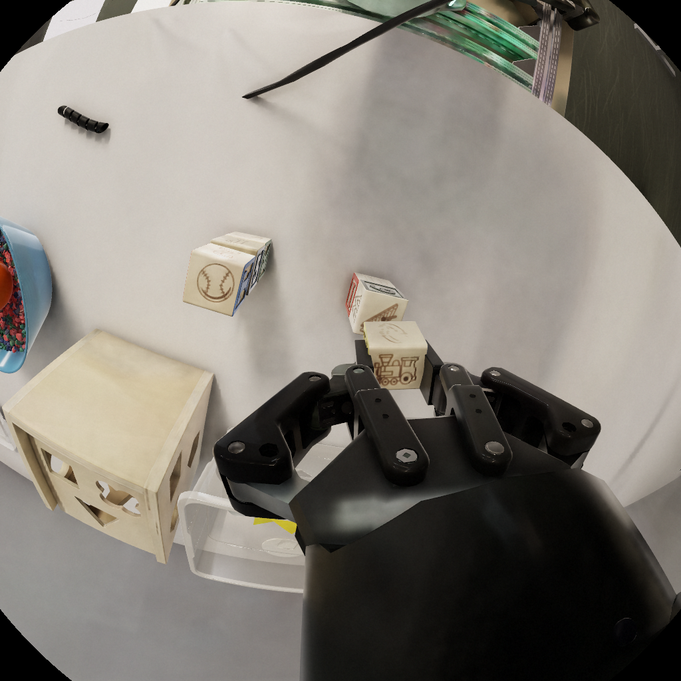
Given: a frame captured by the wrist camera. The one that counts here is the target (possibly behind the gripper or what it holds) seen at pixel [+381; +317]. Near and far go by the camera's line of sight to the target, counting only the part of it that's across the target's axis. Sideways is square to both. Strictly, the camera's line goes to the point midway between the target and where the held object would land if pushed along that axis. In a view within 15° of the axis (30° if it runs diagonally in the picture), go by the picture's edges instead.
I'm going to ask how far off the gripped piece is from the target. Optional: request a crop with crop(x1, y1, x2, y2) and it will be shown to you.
crop(320, 240, 450, 370)
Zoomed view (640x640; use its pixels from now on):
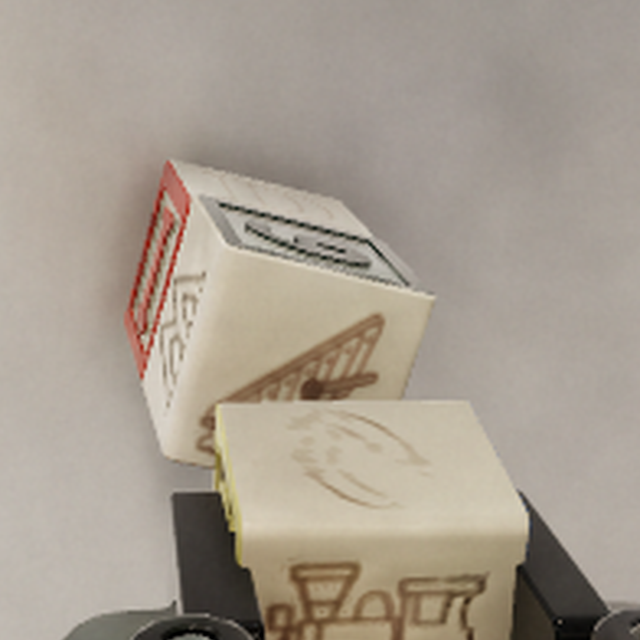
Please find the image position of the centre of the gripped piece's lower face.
(335, 502)
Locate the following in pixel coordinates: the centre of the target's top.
(301, 379)
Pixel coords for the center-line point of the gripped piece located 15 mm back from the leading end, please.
(356, 568)
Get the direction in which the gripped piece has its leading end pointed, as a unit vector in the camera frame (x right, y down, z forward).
[-0.02, -0.49, 0.87]
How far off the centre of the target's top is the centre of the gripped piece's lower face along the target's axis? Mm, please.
21.7 mm
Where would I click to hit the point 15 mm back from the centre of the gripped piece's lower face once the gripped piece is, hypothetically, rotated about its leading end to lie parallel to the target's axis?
(365, 559)
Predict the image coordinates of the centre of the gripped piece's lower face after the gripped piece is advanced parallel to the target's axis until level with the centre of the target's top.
(299, 432)
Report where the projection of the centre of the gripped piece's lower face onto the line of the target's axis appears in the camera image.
(339, 444)
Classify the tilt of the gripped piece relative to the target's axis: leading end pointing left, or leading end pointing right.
right
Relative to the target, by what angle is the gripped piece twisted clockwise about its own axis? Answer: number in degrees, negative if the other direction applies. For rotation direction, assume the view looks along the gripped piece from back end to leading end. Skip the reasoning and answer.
-15.2
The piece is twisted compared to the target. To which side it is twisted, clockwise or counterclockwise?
Counterclockwise
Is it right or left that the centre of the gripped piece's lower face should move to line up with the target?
right
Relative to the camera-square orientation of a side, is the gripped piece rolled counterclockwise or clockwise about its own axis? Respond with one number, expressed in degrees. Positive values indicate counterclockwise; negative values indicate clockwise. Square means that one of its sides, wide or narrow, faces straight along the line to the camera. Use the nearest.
-19.0
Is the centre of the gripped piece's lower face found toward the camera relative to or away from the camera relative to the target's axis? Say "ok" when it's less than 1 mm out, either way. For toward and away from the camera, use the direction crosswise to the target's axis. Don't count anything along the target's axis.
away
